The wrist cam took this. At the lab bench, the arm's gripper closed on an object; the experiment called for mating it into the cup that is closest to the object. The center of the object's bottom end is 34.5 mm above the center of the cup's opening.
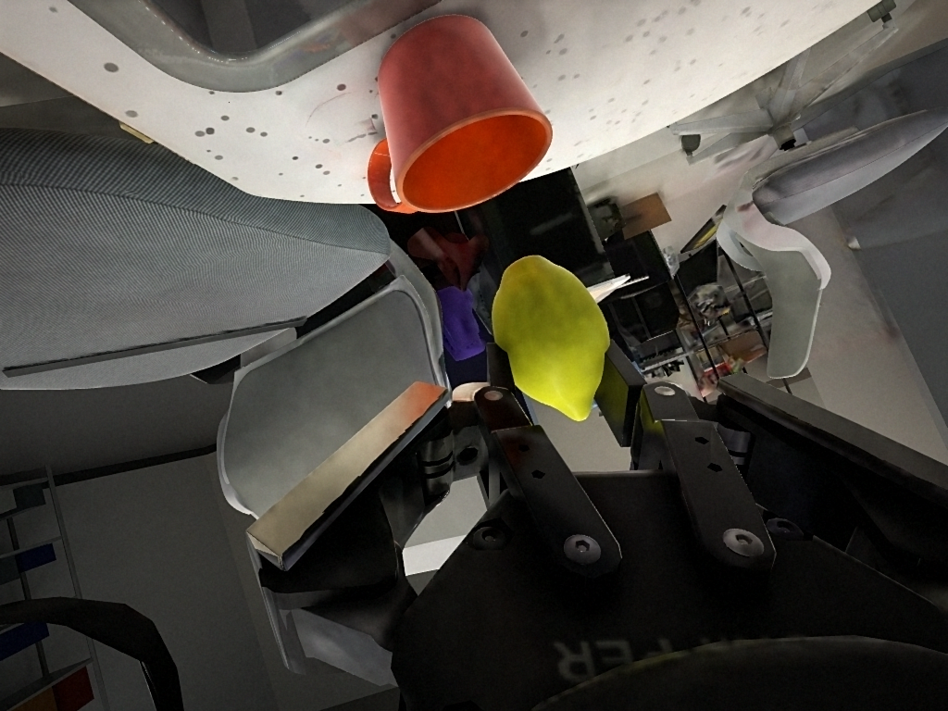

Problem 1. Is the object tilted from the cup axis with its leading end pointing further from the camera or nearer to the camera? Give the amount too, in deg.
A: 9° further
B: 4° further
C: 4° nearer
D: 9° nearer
C
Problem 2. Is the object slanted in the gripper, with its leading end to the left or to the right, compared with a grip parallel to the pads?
Left
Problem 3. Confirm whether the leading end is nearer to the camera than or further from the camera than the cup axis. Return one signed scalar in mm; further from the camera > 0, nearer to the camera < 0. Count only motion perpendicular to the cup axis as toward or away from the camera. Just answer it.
7.0
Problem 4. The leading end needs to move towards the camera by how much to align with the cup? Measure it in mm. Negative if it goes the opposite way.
7.0
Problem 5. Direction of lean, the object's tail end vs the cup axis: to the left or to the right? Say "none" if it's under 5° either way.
none
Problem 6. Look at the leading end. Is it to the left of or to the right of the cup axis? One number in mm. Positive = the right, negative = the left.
3.4
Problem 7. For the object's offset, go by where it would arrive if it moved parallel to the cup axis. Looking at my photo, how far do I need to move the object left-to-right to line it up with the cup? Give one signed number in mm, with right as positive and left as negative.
-3.4 mm
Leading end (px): [521, 259]
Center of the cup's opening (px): [475, 169]
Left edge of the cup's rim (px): [407, 200]
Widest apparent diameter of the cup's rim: 155 px
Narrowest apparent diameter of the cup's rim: 74 px
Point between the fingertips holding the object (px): [548, 360]
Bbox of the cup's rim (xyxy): [403, 115, 547, 210]
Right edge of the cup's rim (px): [547, 136]
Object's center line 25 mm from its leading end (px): [545, 324]
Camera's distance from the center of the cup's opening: 17.6 cm
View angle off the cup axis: 63°
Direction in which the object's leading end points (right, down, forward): [-0.34, -0.94, 0.04]
